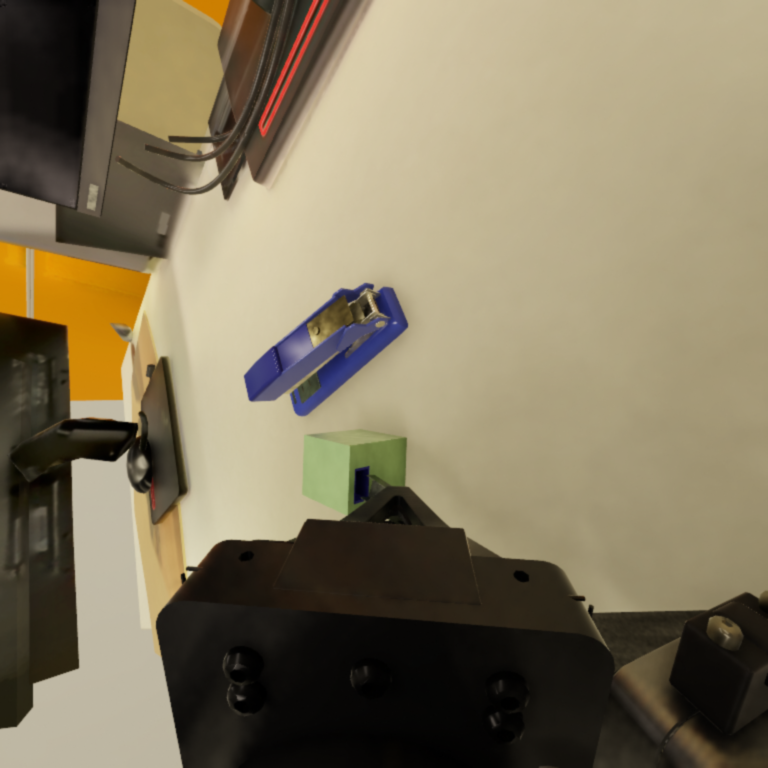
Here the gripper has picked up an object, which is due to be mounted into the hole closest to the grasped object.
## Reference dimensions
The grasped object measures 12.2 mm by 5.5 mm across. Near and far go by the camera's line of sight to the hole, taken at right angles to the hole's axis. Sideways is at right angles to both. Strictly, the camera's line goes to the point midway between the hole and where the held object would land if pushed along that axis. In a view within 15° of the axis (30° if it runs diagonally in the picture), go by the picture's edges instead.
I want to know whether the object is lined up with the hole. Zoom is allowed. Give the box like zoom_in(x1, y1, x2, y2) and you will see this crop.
zoom_in(320, 430, 420, 530)
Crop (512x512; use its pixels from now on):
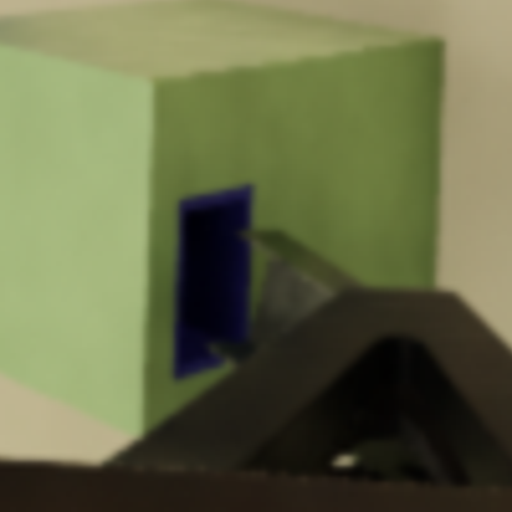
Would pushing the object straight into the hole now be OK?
Not yet. Tilt the object's tail end 11 deg up in the image, pivoting on its leading end. Roll it 8 deg counterclockwise, as seen from its tail end. Then slide it straight in.
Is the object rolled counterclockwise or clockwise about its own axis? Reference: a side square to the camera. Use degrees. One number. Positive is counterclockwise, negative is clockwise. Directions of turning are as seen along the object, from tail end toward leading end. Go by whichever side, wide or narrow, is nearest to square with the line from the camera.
26
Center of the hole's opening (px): [214, 280]
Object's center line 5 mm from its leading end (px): [274, 309]
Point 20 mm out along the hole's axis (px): [357, 331]
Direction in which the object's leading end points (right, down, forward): [-0.64, -0.19, 0.75]
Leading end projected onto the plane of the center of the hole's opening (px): [217, 278]
